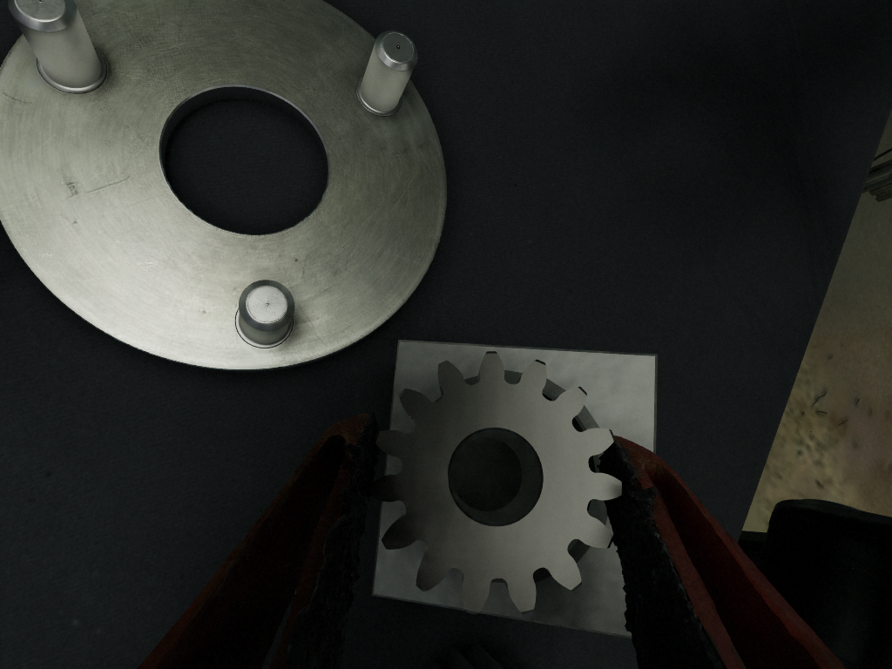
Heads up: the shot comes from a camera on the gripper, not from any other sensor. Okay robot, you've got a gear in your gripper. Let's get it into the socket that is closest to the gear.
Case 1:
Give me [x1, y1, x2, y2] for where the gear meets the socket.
[330, 309, 690, 669]
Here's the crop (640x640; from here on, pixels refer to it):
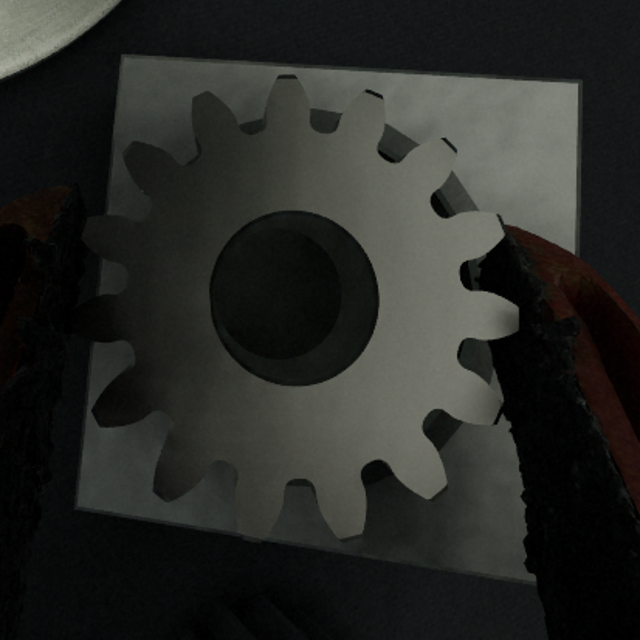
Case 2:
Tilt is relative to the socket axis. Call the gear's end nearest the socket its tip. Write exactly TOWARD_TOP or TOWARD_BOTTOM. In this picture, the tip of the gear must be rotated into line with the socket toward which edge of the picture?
TOWARD_TOP
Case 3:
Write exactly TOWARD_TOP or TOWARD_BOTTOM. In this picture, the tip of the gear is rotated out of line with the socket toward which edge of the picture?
TOWARD_BOTTOM
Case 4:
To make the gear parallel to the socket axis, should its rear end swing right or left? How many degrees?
10° left
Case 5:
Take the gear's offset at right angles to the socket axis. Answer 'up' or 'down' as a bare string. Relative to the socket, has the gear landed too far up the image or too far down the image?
up
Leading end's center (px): (277, 292)
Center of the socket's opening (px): (313, 292)
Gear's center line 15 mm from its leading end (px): (286, 294)
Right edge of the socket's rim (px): (483, 294)
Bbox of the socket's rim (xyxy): [157, 128, 482, 463]
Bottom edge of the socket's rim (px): (317, 466)
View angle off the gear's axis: 3°
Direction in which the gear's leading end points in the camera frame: [0.02, 0.25, 0.97]
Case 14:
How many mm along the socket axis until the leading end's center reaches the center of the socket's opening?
Unclear from nearly end-on: about 6 to 20 mm. A side view would settle it.
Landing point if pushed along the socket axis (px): (290, 283)
